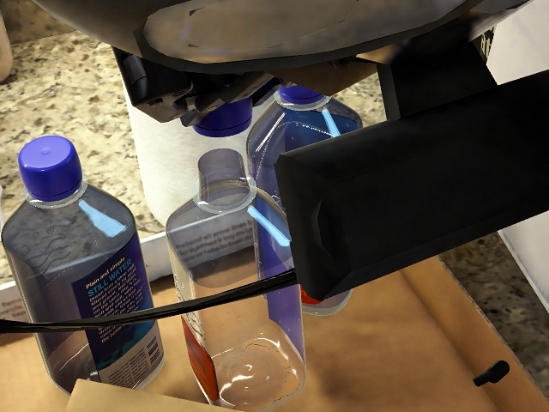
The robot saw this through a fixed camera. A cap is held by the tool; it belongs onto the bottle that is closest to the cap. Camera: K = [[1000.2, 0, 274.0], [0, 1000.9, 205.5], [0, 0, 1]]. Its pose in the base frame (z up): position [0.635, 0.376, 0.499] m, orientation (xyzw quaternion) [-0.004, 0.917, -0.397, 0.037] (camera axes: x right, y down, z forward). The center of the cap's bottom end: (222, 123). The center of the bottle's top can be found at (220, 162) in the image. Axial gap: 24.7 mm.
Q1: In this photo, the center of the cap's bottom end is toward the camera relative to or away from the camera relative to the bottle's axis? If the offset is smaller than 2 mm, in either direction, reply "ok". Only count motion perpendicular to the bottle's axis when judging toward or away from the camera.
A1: ok

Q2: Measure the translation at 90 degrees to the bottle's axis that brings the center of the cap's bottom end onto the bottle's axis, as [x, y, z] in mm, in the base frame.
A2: [3.3, -0.1, 0.0]

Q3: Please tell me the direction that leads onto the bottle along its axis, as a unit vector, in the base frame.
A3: [0.00, 0.00, -1.00]

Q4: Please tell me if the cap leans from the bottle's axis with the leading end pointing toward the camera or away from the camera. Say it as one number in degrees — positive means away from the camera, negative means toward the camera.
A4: -11

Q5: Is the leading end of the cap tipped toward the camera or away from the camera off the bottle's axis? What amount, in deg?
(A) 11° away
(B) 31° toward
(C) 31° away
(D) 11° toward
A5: D

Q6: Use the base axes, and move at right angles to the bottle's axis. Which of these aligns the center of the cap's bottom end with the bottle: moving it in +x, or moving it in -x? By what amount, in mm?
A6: +x, 3 mm

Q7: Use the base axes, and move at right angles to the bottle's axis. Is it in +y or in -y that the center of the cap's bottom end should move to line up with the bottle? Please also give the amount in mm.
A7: 0 mm
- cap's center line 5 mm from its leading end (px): (221, 114)
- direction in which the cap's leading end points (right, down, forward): [0.07, 0.85, 0.53]
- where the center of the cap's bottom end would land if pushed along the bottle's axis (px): (227, 162)
